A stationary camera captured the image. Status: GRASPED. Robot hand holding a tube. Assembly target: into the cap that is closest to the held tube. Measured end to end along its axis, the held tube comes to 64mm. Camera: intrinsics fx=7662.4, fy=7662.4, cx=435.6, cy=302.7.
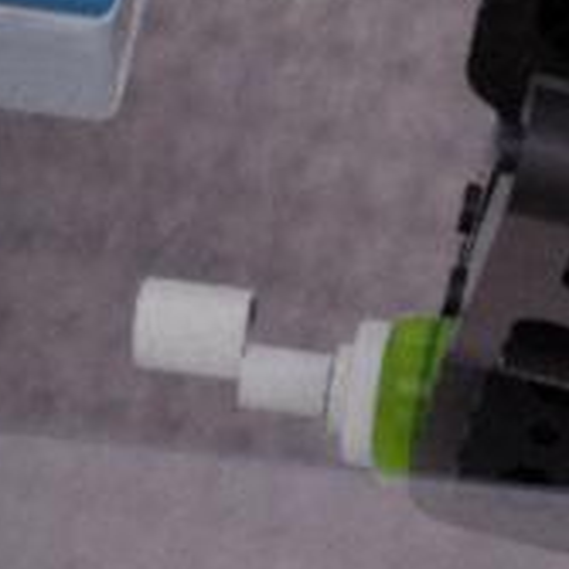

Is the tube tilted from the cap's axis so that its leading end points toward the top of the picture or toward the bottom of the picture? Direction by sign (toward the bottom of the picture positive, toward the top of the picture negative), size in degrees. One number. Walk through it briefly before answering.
Leading end at (244, 374)
10 mm back along its center line: (341, 388)
If it were straight, that would be at (341, 386)
The difference has a component of 2.6 px toward the bottom of the picture
At about 9.89 px/mm, that's 2.6 / 9.89 = 0.3 mm
Its tail end leans asin(0.3 / 10) = 2° that way, so its leading end points toward the top of the picture
=> -2
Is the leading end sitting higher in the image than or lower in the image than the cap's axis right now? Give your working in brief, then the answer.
Leading end at (244, 374), cap at (248, 334)
Gap along the axis ≈ 0.2 mm
Pushed straight in, it lands at (242, 373)
Its miss has a component of 39.4 px toward the bottom of the picture
Scale that way ≈ 9.87 px/mm
Offset = 39.4 / 9.87 = 4.0 mm
=> lower
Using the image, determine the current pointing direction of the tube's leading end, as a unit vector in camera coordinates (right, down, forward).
[-0.99, -0.15, 0.08]
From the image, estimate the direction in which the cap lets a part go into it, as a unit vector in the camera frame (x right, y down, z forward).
[-0.99, -0.12, 0.07]
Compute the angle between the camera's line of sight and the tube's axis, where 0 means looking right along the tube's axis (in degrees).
84
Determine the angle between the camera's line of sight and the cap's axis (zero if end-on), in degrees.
85
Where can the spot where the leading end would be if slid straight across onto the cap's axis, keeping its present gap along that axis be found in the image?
(250, 335)
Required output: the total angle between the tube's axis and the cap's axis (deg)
2
